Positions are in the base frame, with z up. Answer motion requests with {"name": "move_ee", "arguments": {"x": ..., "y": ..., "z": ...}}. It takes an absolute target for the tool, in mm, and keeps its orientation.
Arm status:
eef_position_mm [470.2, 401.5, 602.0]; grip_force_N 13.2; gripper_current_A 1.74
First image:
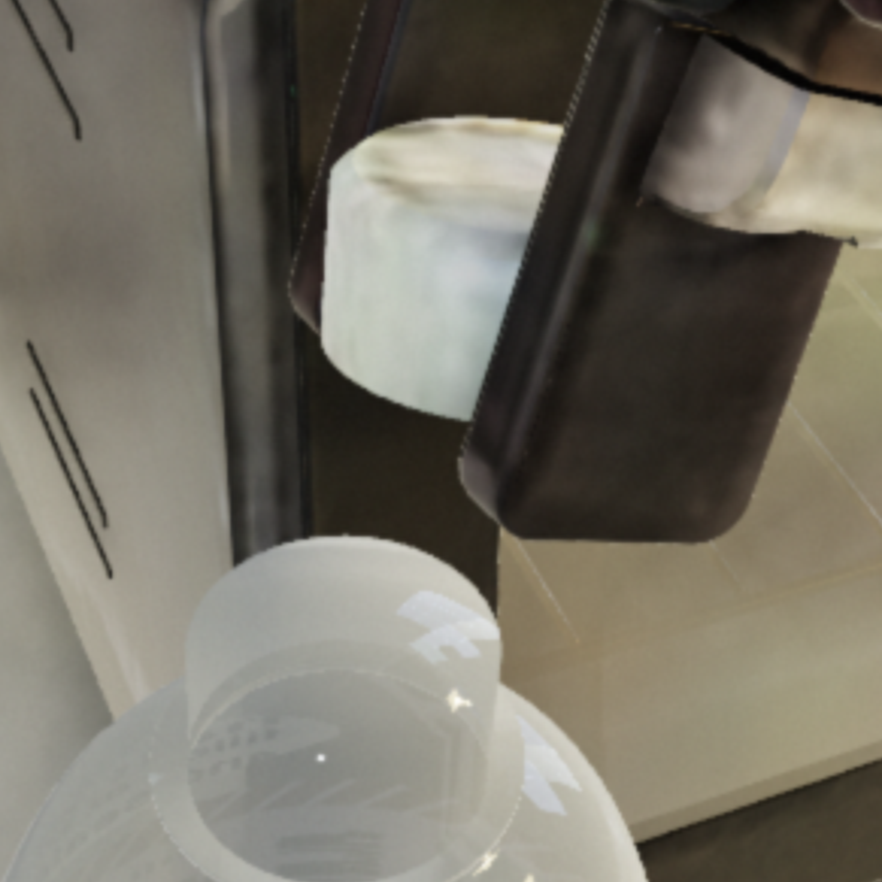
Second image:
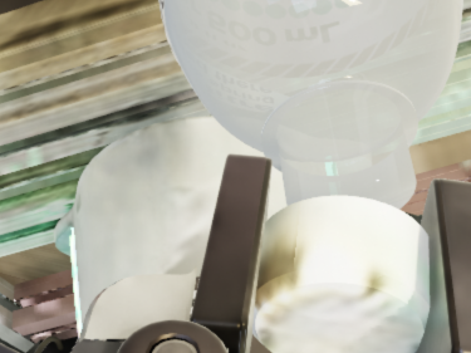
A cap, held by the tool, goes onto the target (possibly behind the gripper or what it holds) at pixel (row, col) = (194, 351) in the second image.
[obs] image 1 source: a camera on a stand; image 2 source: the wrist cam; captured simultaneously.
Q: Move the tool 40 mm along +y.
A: {"name": "move_ee", "arguments": {"x": 470.2, "y": 441.5, "z": 602.0}}
